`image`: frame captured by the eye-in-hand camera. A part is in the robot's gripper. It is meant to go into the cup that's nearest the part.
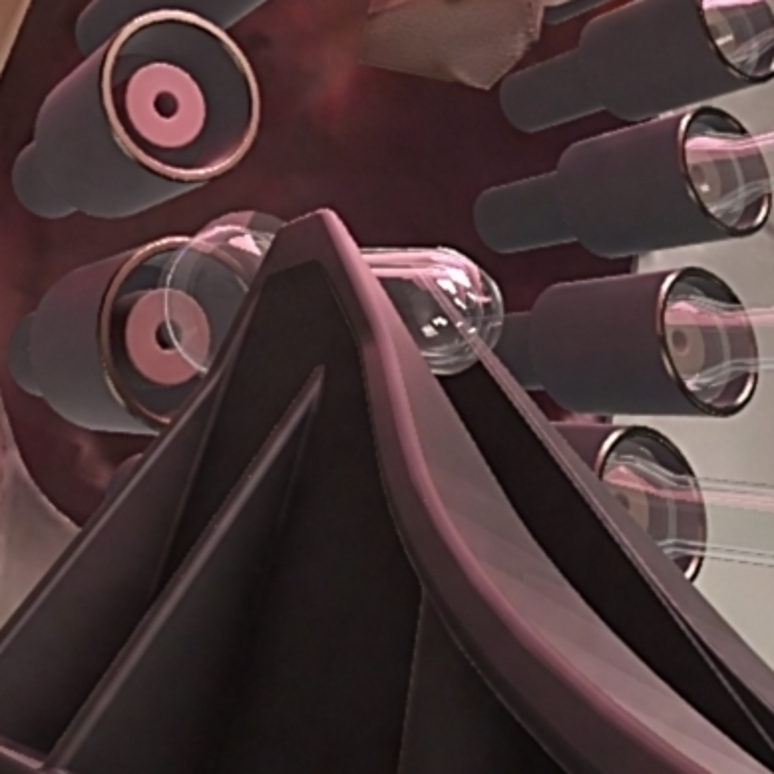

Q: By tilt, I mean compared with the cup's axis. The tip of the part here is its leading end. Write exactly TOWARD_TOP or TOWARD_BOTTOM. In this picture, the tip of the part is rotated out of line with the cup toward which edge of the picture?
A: TOWARD_TOP
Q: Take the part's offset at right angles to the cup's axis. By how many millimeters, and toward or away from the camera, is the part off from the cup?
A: 1 mm toward the camera.
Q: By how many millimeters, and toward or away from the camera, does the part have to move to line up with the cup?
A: 1 mm away from the camera.
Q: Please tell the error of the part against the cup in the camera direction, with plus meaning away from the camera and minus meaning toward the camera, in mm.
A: -1 mm
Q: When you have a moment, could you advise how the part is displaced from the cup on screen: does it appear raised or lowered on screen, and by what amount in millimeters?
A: Raised, 5 mm
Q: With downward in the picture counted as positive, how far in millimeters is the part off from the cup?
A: -5 mm
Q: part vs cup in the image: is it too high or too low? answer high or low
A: high
